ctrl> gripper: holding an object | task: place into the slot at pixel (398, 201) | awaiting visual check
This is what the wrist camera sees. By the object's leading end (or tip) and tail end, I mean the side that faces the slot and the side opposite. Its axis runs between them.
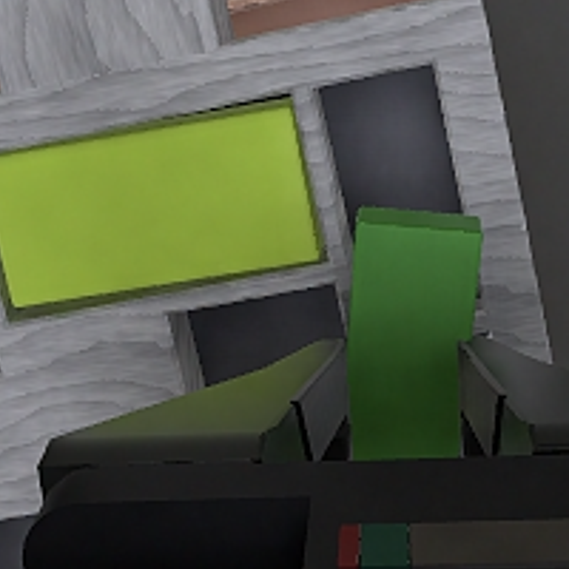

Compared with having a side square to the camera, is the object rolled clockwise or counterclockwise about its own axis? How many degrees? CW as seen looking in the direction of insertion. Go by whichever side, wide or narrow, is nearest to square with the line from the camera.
3° clockwise
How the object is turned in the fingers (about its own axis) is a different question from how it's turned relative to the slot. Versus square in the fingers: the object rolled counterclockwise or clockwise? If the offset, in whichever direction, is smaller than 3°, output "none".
Clockwise
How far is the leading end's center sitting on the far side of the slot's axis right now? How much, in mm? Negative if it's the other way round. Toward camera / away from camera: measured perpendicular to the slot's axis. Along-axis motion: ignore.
+17
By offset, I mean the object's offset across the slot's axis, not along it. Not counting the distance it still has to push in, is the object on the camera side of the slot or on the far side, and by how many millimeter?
On the far side, 17 mm.
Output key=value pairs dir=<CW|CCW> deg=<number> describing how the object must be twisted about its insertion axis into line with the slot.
dir=CCW deg=16
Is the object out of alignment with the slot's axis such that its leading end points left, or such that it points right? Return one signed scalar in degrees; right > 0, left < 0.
-1
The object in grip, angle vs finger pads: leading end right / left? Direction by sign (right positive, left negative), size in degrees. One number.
+2
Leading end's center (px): [408, 335]
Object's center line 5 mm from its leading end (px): [408, 349]
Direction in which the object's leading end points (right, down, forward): [0.06, -0.29, 0.96]
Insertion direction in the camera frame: [0.06, -0.18, 0.98]
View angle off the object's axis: 27°
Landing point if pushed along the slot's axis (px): [410, 295]
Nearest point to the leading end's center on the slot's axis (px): [395, 230]
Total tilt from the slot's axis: 6°
